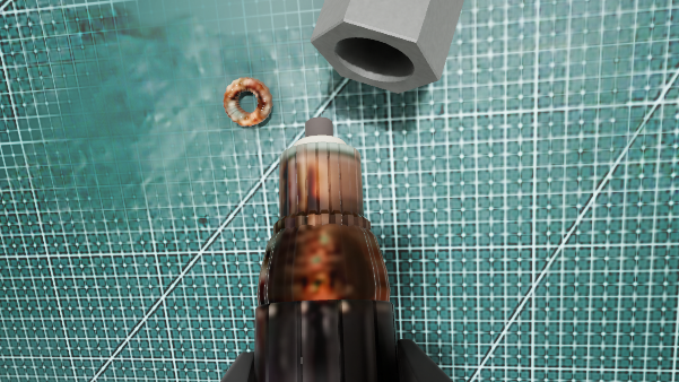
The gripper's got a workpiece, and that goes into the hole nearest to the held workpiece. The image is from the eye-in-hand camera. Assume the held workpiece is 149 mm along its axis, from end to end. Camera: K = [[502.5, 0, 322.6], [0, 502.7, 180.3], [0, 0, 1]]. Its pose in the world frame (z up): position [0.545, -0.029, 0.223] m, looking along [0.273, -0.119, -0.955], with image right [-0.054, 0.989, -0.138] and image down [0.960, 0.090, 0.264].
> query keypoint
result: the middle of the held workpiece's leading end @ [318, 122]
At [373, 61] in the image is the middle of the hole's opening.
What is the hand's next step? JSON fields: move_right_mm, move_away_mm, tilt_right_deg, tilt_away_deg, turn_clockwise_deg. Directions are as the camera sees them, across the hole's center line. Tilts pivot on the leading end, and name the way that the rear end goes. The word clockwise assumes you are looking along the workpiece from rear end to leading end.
{"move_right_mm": 7.9, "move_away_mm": -0.9, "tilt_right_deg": -19, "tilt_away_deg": 8, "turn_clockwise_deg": 0}
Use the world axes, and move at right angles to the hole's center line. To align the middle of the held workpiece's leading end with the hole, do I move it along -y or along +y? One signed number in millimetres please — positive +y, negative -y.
+7.8
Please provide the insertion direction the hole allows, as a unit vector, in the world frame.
[-0.85, 0.20, -0.48]
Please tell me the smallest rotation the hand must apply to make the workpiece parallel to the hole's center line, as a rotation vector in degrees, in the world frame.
[11, 4, -18]
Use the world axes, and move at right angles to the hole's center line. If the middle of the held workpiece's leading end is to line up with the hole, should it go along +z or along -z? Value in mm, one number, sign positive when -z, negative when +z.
-0.3
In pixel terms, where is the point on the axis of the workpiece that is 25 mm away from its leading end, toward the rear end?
[322, 223]
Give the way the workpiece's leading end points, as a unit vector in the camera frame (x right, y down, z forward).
[-0.03, -0.95, 0.31]
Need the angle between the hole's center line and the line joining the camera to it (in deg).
64
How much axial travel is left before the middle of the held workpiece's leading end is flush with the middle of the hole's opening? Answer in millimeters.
19.2 mm
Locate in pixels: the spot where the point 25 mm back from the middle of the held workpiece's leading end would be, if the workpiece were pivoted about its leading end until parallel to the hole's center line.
[284, 219]
